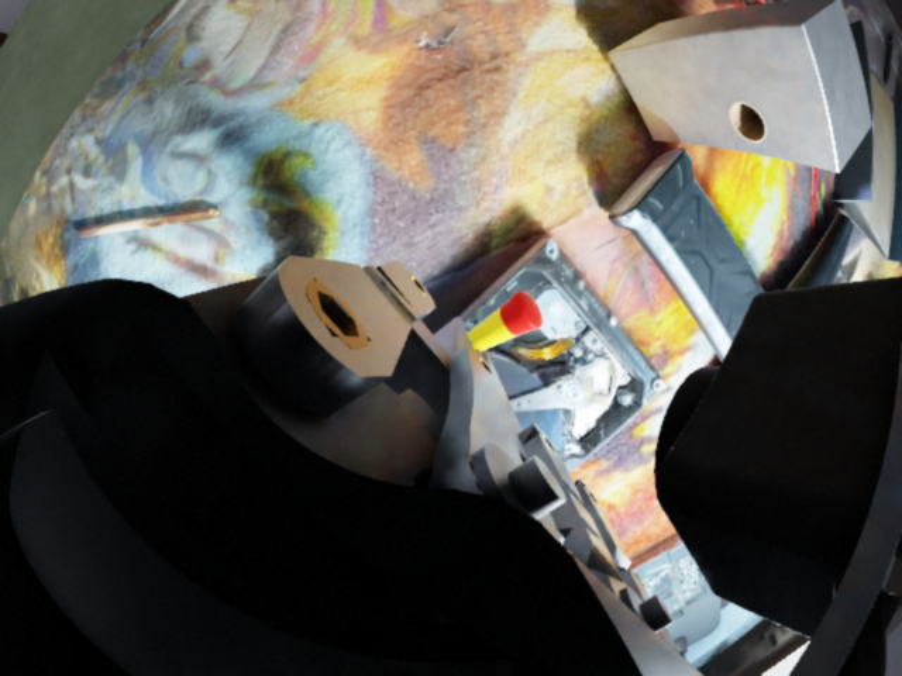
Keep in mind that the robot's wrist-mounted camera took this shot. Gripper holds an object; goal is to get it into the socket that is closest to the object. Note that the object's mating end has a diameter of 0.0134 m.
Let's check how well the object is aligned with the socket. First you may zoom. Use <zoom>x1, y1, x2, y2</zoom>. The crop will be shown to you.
<zoom>472, 0, 902, 430</zoom>
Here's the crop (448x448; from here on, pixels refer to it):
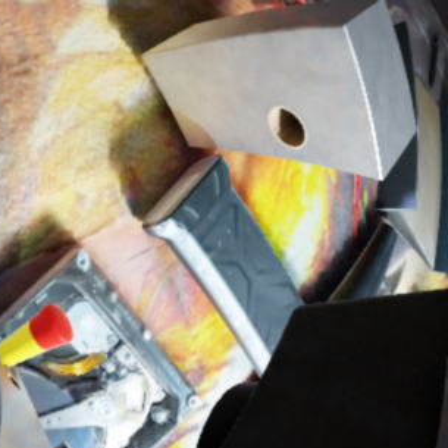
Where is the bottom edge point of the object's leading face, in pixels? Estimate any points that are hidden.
[75, 339]
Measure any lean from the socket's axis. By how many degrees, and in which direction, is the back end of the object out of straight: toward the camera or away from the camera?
27°, away from the camera
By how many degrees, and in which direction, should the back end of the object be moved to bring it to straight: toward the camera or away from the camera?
27°, toward the camera
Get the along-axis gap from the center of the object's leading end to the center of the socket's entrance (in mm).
116.3
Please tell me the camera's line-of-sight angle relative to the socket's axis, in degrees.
44
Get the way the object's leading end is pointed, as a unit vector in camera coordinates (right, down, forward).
[0.69, -0.44, -0.57]
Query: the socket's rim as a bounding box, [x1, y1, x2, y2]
[269, 108, 304, 147]
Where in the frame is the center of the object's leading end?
[63, 320]
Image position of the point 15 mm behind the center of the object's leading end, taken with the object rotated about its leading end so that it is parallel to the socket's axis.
[24, 352]
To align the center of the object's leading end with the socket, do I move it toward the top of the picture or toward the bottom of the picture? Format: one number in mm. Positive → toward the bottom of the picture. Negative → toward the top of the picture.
-0.4
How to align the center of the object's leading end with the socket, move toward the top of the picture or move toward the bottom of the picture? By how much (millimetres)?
0.4 mm up
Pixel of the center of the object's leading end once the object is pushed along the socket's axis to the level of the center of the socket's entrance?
[287, 128]
